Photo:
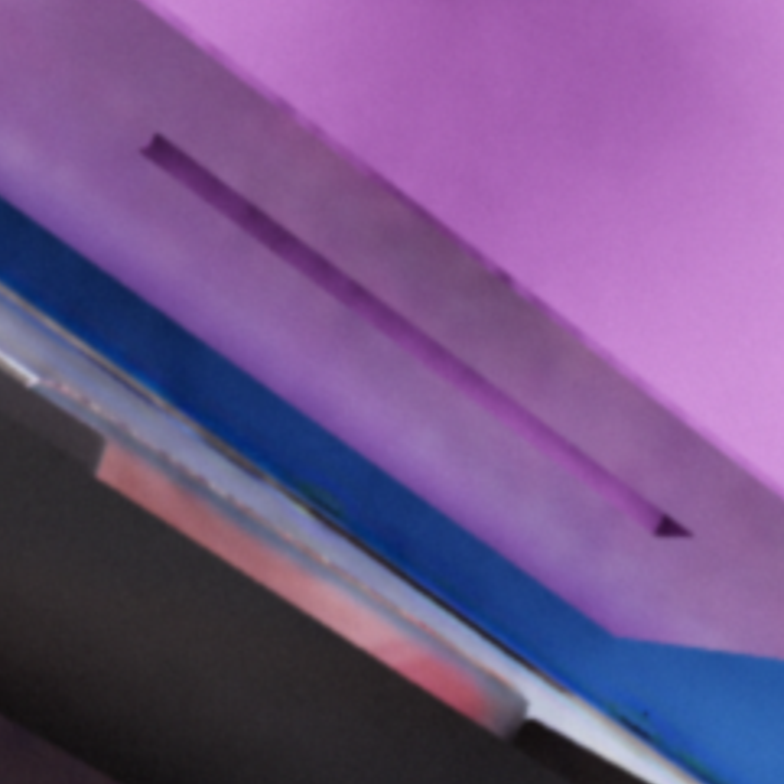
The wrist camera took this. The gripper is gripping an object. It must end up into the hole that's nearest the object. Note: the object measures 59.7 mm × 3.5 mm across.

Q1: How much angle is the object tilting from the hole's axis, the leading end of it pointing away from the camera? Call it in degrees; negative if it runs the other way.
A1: -1
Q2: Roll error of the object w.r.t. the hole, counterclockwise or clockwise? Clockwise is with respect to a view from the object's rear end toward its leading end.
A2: clockwise
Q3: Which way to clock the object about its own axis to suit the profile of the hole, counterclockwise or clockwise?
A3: counterclockwise
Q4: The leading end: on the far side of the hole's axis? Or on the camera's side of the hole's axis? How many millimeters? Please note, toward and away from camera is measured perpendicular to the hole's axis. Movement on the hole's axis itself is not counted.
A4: 7 mm to the far side
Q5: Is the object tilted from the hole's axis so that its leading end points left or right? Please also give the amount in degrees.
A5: 1° left
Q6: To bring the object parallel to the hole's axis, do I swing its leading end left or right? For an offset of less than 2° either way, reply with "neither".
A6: neither
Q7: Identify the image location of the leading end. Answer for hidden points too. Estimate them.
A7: (297, 542)
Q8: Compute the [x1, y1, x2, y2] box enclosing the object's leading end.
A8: [37, 371, 533, 696]
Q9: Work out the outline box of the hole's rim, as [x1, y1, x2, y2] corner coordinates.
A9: [138, 131, 696, 536]
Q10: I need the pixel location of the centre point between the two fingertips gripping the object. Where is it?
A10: (238, 625)
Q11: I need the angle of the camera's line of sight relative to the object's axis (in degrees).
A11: 82
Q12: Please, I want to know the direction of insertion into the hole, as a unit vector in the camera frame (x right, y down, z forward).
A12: [0.52, -0.82, 0.23]
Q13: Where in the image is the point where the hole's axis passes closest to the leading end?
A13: (306, 536)
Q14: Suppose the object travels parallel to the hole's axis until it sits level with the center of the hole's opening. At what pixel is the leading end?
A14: (412, 363)
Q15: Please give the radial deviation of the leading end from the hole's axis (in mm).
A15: 7
